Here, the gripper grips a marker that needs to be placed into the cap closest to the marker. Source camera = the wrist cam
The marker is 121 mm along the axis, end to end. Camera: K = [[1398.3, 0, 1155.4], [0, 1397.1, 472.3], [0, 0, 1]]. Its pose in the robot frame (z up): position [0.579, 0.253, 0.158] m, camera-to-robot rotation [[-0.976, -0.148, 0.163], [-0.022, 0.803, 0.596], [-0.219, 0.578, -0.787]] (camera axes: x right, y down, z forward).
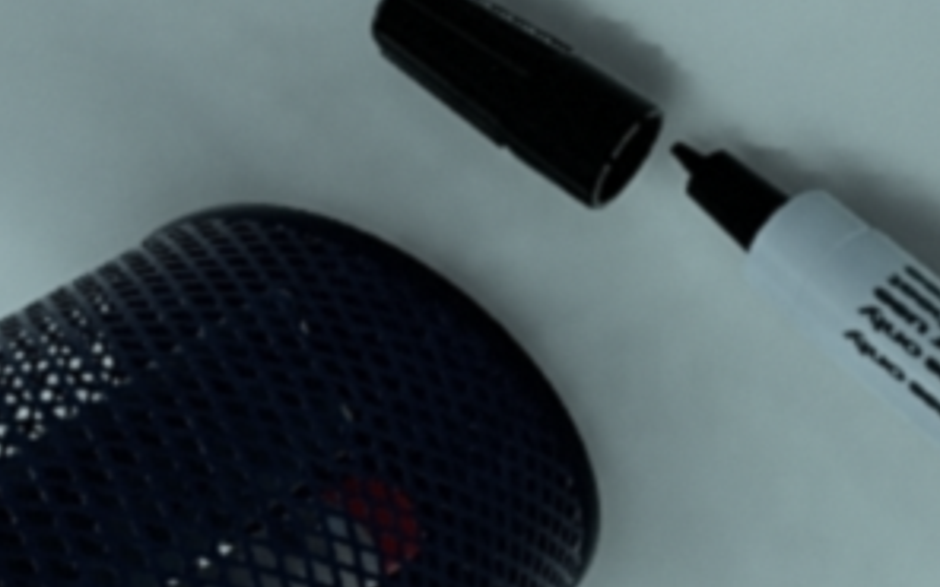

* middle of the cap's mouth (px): (629, 159)
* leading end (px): (676, 147)
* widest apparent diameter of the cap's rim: 106 px
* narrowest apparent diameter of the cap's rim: 27 px
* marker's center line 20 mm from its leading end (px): (788, 239)
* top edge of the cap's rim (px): (659, 115)
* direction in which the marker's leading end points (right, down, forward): [-0.77, -0.63, 0.12]
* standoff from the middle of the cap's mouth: 3 mm
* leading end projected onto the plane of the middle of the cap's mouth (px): (657, 135)
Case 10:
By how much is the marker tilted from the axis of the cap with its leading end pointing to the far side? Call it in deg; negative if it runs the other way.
+17.2
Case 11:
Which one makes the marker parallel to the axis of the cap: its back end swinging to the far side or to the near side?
far side
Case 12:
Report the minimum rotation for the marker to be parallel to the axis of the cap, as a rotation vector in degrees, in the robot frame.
[-9, -14, -6]
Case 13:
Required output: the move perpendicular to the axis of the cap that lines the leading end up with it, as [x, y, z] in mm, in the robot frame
[0.4, 0.6, 6.7]
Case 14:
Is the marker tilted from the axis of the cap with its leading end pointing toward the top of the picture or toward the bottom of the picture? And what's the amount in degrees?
5.3° up
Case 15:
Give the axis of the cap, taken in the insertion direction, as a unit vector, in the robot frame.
[0.85, -0.53, 0.00]
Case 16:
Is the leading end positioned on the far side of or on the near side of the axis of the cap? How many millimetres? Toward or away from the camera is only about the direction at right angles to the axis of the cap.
5 mm to the far side
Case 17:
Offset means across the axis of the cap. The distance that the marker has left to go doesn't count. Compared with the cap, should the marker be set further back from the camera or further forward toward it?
Further forward
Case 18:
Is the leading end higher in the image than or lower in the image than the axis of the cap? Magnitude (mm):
5 mm higher
